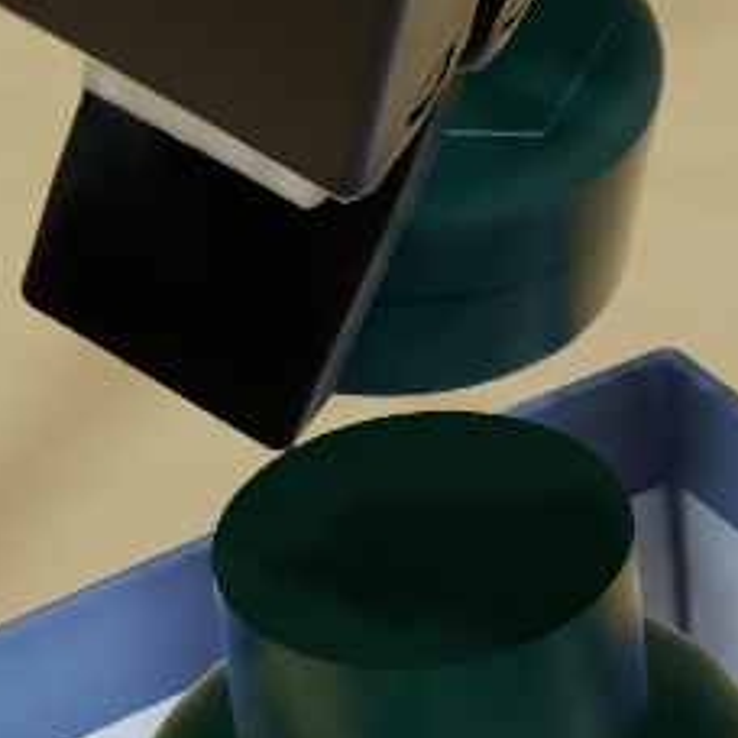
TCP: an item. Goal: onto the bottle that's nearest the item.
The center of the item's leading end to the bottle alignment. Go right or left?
Right
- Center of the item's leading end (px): [353, 216]
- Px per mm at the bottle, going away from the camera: 8.3

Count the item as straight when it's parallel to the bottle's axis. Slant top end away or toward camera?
away

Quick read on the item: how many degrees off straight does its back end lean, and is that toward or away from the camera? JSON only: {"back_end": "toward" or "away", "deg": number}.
{"back_end": "toward", "deg": 7}
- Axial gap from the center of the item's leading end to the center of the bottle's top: 26.2 mm
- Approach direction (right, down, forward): [0.11, 0.78, 0.62]

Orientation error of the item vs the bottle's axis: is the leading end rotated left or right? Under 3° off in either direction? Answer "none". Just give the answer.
Left

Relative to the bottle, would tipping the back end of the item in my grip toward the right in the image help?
No

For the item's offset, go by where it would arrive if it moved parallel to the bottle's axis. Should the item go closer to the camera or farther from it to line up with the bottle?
Closer
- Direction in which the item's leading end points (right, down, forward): [-0.08, 0.71, 0.70]
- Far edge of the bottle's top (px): [406, 411]
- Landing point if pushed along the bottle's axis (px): [388, 511]
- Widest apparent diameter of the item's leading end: 561 px
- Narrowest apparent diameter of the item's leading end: 358 px
